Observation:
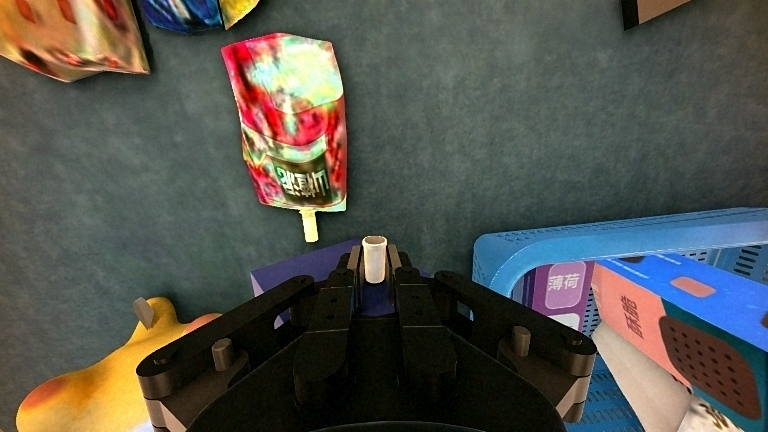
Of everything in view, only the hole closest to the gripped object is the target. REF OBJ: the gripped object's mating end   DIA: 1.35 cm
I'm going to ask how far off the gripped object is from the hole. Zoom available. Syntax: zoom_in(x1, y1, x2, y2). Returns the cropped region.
zoom_in(320, 230, 420, 330)
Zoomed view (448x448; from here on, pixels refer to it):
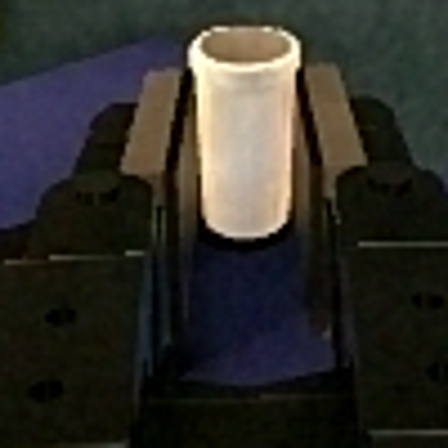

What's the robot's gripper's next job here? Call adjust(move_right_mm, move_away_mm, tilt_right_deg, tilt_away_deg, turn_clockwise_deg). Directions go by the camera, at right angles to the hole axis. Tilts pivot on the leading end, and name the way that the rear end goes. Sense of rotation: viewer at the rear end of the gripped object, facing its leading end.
adjust(-0.5, 5.4, -1, 2, 0)

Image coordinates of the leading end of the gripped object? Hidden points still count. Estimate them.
(245, 215)

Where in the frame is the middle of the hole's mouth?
(243, 223)

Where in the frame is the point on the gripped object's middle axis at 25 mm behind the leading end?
(245, 61)

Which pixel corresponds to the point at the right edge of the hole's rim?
(292, 222)

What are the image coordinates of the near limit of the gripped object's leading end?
(246, 241)

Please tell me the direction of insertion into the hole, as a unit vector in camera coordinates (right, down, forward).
[0.01, 0.96, 0.30]

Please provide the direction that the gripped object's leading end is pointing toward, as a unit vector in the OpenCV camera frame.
[-0.01, 0.95, 0.32]

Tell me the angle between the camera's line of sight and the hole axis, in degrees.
58 deg

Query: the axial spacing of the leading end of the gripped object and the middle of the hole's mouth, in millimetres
5 mm

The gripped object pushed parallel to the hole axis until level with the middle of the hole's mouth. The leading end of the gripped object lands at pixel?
(246, 243)

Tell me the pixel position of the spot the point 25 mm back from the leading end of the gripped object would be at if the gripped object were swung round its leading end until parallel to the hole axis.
(242, 59)
